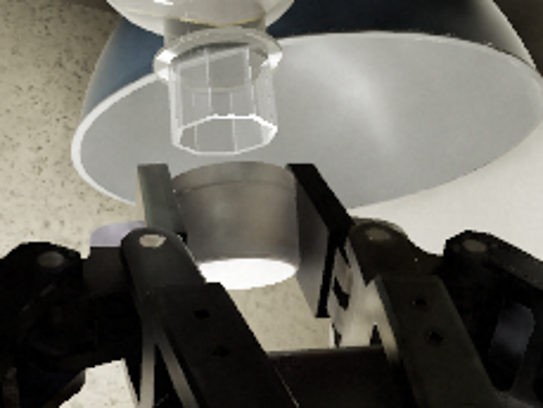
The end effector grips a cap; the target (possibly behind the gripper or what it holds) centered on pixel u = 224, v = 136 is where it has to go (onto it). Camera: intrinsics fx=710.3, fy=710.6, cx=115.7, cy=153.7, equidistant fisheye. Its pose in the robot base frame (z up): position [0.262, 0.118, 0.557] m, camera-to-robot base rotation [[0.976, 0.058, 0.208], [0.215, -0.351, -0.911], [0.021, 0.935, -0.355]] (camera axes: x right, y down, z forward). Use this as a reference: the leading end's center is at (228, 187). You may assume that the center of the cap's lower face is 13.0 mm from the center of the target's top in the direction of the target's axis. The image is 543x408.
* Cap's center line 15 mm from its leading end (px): (233, 247)
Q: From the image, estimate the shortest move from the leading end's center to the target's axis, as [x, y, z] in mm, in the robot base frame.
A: [-0.1, -0.2, 0.0]
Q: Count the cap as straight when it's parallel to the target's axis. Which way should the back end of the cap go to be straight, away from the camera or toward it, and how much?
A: Away from the camera, 4 degrees.
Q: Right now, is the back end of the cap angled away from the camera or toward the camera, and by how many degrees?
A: Toward the camera, 4 degrees
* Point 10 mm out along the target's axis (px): (227, 175)
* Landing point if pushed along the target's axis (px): (224, 136)
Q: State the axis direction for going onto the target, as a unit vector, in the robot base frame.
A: [0.00, 0.00, -1.00]
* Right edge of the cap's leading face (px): (295, 181)
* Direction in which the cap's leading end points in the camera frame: [-0.01, -0.91, 0.42]
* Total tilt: 4°
